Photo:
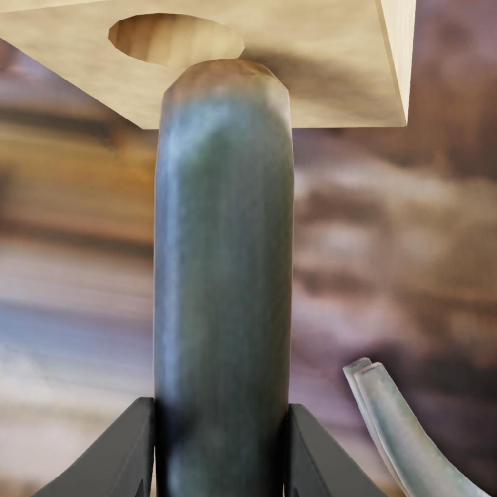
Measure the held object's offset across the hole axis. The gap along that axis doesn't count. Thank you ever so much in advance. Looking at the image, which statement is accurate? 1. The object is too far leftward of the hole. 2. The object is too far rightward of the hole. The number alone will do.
2
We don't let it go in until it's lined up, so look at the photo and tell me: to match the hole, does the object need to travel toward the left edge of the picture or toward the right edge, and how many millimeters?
Toward the left edge, 11.1 mm
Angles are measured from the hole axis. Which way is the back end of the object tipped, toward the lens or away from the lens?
Toward the lens
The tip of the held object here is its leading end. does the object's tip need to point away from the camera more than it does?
no
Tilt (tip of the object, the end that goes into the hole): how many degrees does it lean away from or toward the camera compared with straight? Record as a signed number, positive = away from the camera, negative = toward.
2°
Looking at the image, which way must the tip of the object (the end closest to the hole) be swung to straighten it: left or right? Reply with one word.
right
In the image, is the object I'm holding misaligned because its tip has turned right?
No
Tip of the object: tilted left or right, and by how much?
Left by 5°
